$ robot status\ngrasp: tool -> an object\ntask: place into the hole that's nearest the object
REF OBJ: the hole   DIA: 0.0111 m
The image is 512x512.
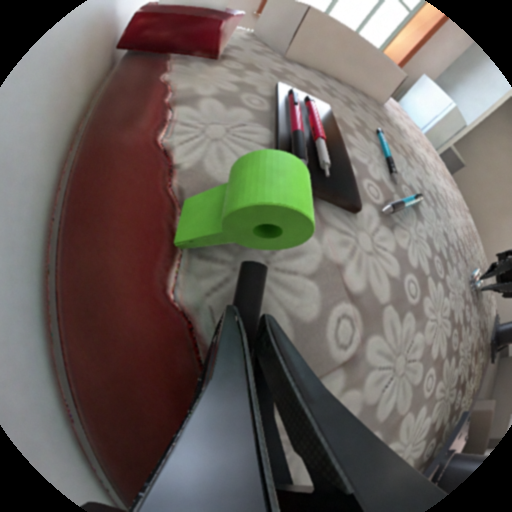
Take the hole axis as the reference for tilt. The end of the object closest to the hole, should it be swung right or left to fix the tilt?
It should be swung left.
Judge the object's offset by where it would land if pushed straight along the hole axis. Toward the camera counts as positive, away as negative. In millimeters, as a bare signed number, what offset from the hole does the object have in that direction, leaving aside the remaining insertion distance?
-5.2
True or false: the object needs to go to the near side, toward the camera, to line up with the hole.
True
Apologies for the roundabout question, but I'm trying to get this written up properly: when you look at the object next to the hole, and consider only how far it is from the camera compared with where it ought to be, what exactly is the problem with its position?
It's too far from the camera
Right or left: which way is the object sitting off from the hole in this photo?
left
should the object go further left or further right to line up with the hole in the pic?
further right
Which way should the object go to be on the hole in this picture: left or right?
right
